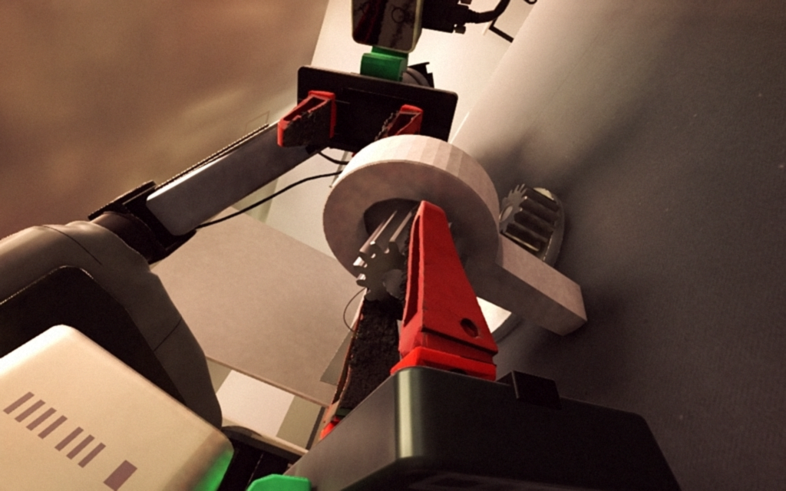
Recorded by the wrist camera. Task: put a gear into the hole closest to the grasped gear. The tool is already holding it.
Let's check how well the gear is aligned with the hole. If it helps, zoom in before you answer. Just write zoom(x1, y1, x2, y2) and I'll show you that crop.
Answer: zoom(330, 150, 540, 360)
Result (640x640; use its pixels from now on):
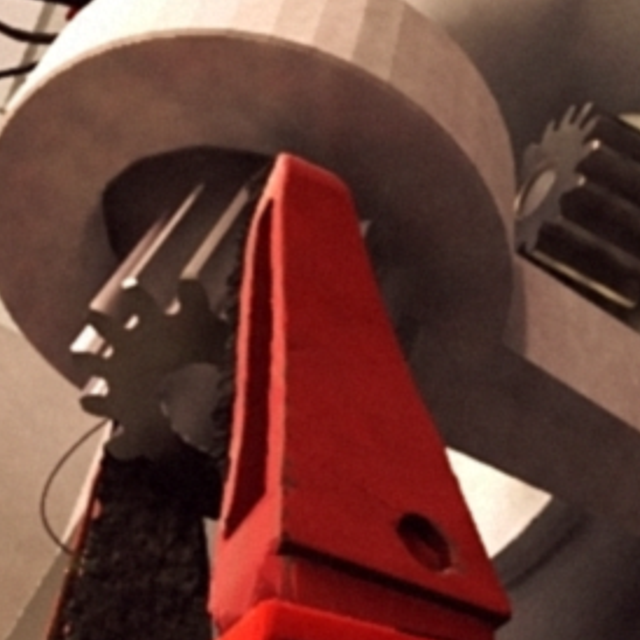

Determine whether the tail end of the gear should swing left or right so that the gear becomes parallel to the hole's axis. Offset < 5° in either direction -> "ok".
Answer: right

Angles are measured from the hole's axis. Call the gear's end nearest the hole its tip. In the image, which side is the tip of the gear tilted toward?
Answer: Right

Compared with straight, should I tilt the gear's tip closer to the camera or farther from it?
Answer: Closer to the camera.

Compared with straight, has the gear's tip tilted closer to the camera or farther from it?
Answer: Farther from the camera.

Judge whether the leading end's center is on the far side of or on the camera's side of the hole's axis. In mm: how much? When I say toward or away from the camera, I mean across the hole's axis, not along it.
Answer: 2 mm to the camera's side

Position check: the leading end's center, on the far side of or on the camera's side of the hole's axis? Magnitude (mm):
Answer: 2 mm to the camera's side

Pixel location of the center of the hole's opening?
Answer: (229, 280)

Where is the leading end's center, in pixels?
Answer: (278, 301)

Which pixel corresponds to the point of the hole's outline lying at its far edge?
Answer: (200, 383)

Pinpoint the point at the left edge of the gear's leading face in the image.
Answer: (148, 246)

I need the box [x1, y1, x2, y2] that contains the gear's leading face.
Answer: [148, 175, 422, 413]

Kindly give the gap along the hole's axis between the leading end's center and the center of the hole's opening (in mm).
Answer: 4

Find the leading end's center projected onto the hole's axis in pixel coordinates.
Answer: (223, 296)

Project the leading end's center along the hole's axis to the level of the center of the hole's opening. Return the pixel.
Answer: (283, 285)
